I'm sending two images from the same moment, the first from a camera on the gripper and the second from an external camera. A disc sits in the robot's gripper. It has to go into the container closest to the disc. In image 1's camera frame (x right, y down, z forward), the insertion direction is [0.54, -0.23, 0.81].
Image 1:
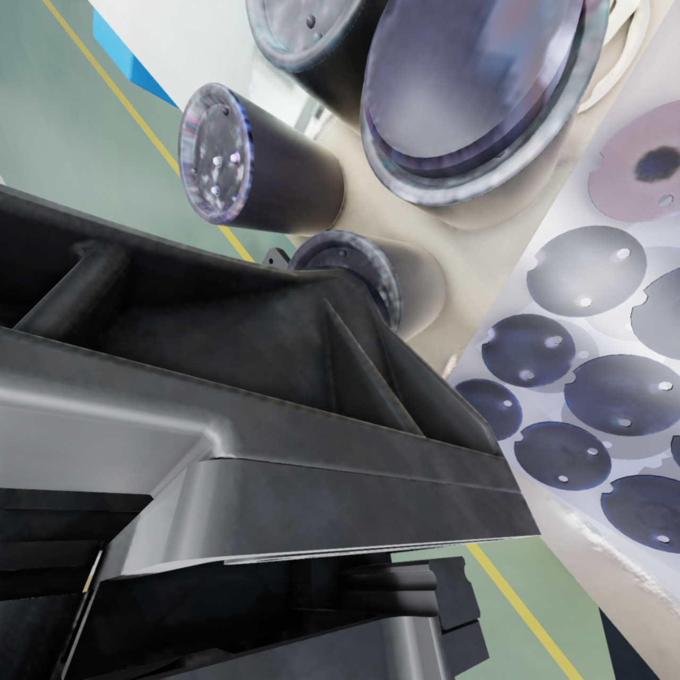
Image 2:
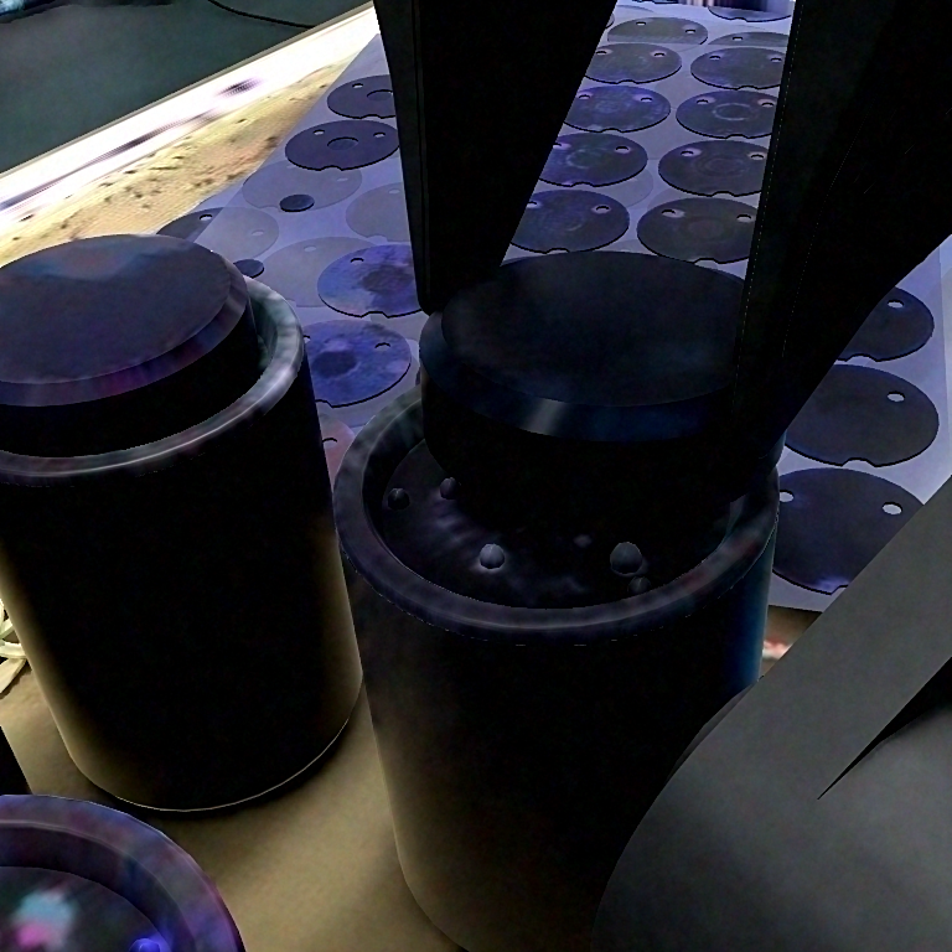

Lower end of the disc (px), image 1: (333, 326)
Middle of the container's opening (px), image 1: (331, 306)
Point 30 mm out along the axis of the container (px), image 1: (290, 315)
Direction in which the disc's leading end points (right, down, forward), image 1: [0.48, -0.30, 0.82]
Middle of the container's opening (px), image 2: (552, 469)
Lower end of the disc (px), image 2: (601, 417)
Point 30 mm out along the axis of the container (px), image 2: (546, 311)
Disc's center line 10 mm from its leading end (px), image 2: (604, 364)
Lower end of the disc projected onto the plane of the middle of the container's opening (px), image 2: (602, 445)
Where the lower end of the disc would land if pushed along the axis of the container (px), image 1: (339, 324)
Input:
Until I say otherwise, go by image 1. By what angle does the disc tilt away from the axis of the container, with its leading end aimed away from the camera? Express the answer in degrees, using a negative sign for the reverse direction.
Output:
3
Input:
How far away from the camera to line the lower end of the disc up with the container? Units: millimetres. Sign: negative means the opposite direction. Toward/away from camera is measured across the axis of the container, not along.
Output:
2
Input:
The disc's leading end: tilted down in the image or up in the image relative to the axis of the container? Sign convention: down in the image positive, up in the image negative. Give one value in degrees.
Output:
-5
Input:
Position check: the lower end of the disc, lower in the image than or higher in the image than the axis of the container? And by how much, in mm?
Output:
Lower, 10 mm
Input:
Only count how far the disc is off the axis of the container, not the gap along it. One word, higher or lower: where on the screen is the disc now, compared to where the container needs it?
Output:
lower
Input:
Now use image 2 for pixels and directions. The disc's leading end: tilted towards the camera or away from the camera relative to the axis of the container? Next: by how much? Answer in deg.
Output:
Towards, 5°
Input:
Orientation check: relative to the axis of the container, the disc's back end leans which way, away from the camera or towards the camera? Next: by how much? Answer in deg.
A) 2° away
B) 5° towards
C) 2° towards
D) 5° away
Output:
D
